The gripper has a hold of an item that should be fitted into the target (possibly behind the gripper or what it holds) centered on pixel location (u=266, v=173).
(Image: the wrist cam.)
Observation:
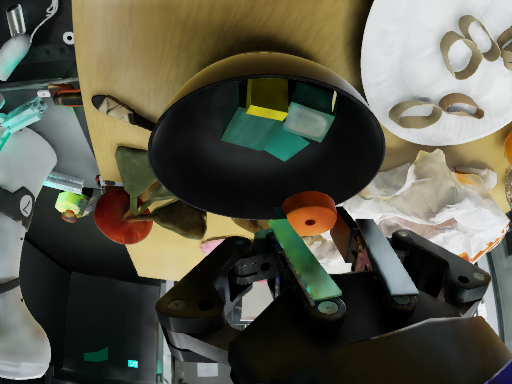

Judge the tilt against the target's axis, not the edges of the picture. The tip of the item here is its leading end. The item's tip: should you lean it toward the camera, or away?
toward
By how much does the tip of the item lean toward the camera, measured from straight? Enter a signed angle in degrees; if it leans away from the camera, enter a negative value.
-9.5°
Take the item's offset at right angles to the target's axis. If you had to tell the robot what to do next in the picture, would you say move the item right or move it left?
I'd say move it left.
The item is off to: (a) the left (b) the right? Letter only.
b
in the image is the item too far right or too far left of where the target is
too far right
